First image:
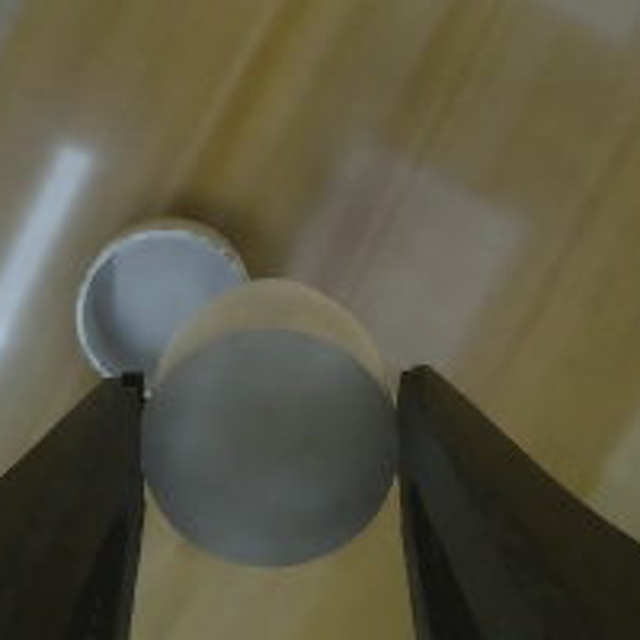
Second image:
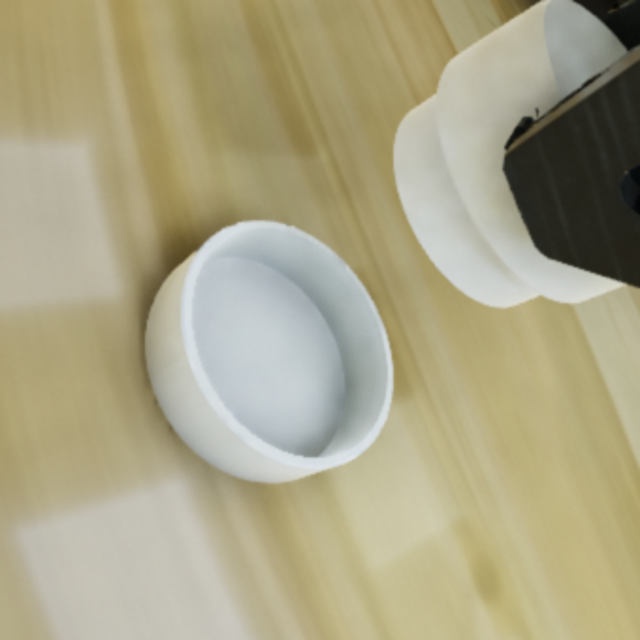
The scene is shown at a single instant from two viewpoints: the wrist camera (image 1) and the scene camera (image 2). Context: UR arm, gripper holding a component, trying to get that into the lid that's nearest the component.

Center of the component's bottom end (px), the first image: (271, 364)
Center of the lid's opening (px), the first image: (164, 315)
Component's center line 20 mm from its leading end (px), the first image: (270, 435)
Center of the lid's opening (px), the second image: (298, 337)
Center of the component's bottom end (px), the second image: (473, 202)
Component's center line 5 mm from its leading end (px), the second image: (503, 186)
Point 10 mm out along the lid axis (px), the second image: (349, 308)
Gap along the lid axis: 21.4 mm
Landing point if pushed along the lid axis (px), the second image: (364, 269)
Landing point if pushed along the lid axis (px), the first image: (263, 316)

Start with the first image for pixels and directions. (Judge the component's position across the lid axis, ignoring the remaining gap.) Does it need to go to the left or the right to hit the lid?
left

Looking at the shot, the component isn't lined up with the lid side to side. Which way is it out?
Right

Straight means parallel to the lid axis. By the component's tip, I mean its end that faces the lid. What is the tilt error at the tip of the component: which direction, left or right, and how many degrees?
Right, 4°

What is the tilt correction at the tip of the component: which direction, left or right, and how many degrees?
Left, 4°

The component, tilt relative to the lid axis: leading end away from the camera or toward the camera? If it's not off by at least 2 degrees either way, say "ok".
Toward

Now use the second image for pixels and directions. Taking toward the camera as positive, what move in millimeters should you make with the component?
18.6 mm

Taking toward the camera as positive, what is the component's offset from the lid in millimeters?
-18.6 mm

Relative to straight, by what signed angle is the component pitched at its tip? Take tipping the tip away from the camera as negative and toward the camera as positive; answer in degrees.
-4°

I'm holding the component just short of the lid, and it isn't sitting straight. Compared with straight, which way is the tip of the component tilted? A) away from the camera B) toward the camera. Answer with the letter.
A
